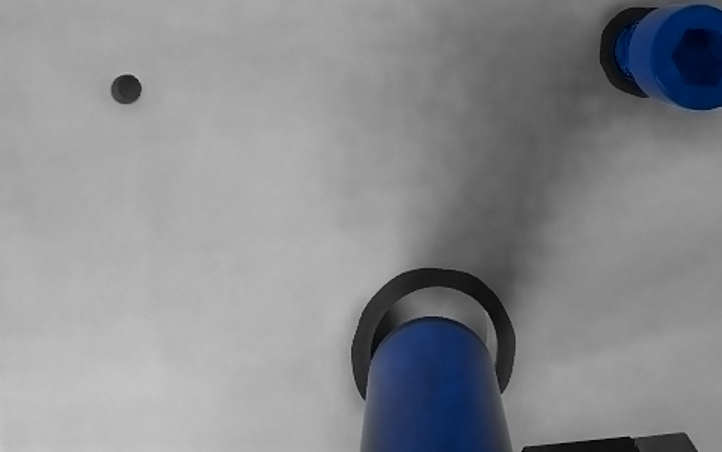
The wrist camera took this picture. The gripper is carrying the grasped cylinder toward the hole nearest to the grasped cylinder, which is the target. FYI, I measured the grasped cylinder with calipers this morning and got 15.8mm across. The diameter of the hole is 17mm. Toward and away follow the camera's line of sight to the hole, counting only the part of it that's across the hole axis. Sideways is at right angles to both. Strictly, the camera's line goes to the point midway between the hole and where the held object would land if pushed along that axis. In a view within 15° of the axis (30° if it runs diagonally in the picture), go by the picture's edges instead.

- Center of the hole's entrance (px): (435, 352)
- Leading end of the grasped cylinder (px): (431, 379)
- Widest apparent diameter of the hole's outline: 134 px
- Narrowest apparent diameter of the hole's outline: 125 px
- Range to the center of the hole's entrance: 13.1 cm
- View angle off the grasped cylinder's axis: 22°
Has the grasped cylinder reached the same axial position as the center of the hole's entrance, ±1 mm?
No
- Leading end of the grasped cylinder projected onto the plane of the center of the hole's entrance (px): (423, 356)
